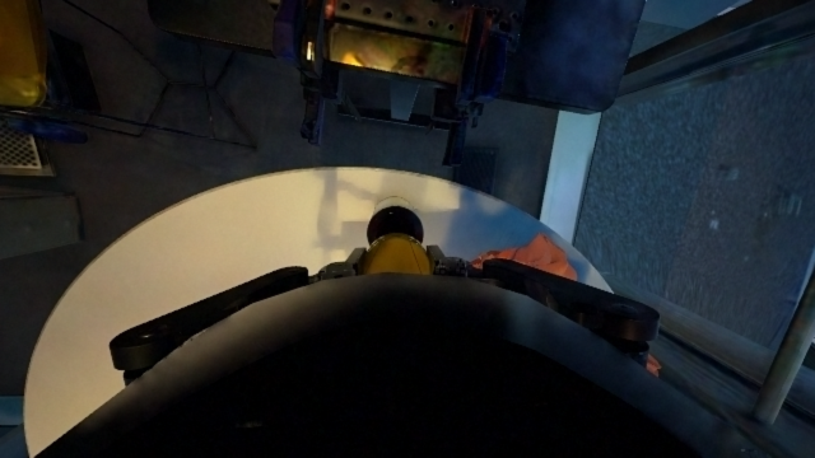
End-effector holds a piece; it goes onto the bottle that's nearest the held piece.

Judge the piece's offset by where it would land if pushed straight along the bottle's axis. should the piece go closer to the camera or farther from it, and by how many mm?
closer to the camera, 3 mm
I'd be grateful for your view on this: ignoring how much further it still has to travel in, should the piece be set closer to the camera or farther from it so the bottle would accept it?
closer
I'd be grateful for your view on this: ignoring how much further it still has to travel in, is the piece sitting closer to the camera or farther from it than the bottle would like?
farther
